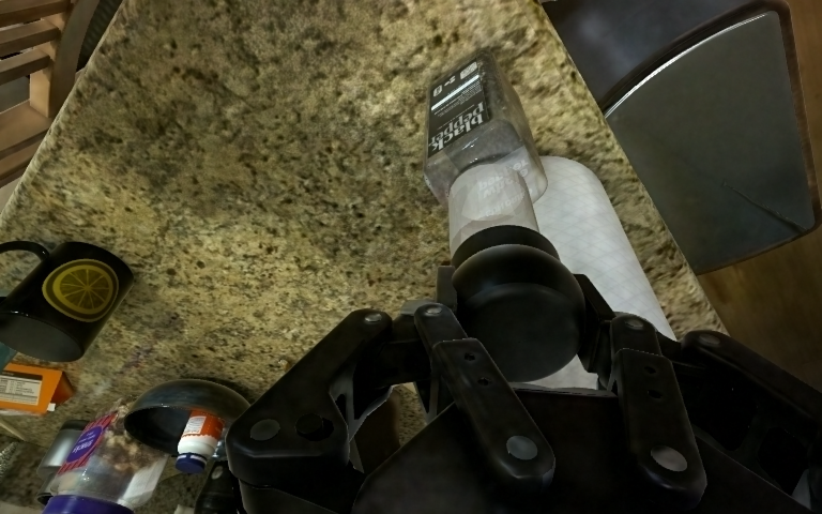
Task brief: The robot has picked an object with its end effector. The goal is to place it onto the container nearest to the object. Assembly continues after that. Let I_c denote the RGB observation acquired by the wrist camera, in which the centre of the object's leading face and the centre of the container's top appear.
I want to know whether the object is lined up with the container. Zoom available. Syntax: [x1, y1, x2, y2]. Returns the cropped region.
[400, 220, 620, 440]
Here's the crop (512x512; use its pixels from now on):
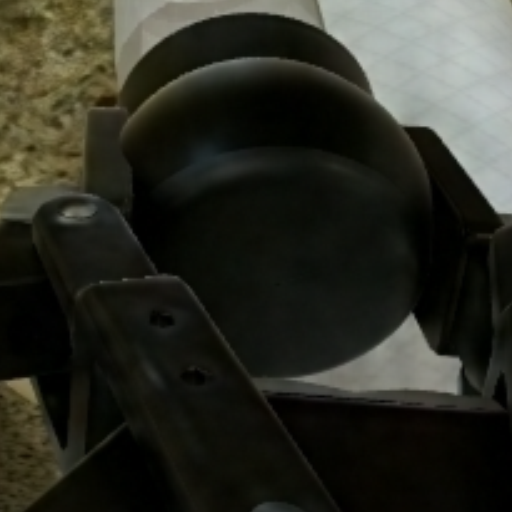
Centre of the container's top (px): (221, 71)
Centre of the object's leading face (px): (241, 124)
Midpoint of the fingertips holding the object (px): (245, 158)
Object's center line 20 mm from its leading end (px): (253, 190)
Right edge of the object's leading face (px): (374, 106)
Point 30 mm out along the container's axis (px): (238, 186)
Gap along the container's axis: 14.7 mm
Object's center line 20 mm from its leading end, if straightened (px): (254, 208)
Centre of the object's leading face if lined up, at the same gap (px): (229, 124)
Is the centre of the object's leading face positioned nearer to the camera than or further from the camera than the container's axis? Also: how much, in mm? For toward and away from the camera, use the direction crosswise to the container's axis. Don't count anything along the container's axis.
0.6 mm further
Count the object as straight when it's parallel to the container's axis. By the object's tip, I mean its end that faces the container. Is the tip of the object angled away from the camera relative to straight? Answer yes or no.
yes
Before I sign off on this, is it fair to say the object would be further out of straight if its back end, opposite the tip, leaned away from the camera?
No
